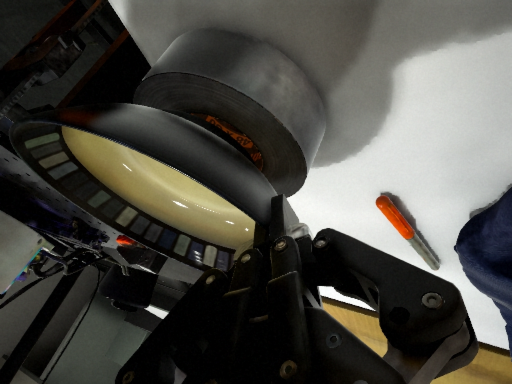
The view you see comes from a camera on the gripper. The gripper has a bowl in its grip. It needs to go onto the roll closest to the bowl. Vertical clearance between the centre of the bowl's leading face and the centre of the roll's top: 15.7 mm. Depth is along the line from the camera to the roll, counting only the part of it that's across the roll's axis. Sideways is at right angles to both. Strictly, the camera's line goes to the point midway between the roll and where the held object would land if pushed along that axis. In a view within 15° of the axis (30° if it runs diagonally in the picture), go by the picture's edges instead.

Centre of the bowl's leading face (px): (200,154)
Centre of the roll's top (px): (217,148)
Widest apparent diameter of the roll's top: 193 px
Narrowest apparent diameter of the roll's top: 96 px
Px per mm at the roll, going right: 1.3
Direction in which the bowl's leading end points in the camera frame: [0.38, -0.82, 0.43]
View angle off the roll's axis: 60 deg
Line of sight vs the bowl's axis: 64 deg
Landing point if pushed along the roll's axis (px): (209,139)
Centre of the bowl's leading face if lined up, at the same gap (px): (209,164)
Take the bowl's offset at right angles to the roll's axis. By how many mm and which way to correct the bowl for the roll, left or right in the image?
9.3 mm right
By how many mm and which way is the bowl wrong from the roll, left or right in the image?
9.3 mm left
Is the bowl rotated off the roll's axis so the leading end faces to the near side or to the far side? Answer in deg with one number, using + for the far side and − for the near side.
-1
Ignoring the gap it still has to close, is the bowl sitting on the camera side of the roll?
Yes
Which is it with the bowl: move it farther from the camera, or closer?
Move it farther from the camera, 6.0 mm.
